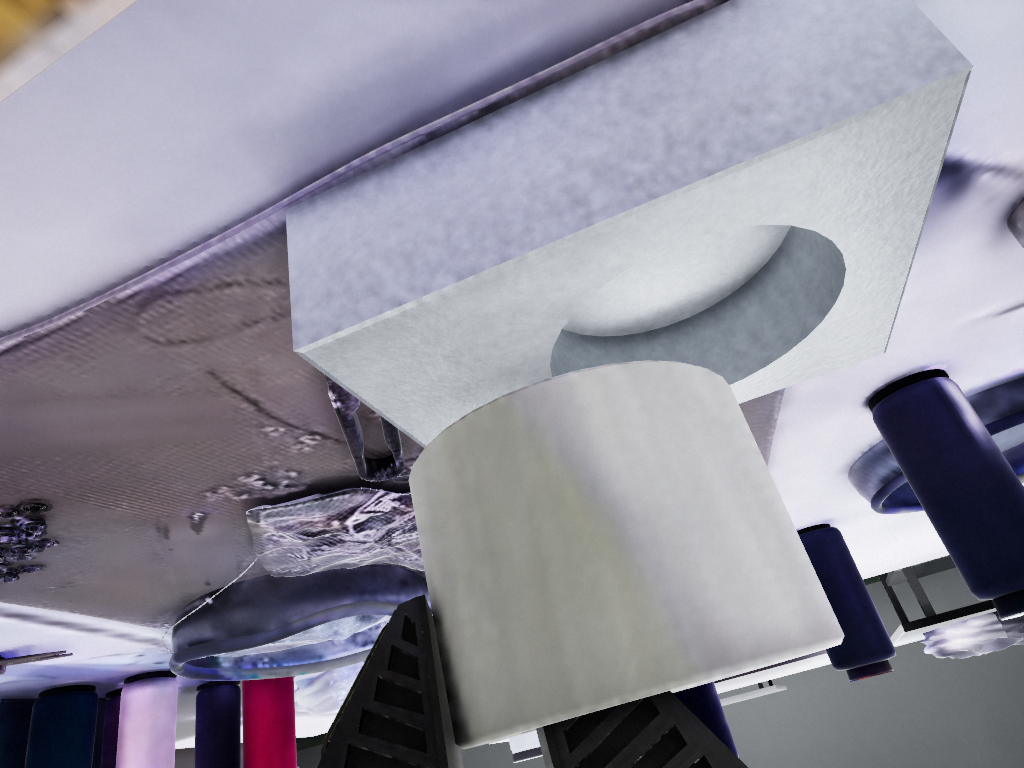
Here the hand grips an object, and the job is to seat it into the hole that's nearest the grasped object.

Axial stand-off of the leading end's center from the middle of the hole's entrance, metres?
0.024 m
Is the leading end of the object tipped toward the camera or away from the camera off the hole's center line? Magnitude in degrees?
Toward, 2°
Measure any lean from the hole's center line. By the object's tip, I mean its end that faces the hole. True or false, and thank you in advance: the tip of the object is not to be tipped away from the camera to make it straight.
False
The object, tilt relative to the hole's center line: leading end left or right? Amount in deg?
Left, 1°
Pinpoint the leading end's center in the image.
x=570, y=447
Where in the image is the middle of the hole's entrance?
x=694, y=333
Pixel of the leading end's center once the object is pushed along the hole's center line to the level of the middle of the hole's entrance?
x=542, y=347
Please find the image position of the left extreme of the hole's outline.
x=555, y=383
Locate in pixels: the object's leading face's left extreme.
x=423, y=499
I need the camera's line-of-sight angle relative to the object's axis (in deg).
69°
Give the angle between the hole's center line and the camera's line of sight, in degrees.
61°
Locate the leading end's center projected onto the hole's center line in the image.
x=734, y=426
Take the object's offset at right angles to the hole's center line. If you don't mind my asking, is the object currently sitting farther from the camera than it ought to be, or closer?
closer
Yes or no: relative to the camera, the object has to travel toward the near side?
No
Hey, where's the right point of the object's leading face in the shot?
x=730, y=390
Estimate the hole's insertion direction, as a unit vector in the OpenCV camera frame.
[-0.21, -0.84, 0.50]
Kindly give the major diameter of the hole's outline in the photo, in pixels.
313 px
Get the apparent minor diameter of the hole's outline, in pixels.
150 px
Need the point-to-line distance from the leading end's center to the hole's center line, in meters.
0.037 m
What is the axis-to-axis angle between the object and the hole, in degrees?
3°
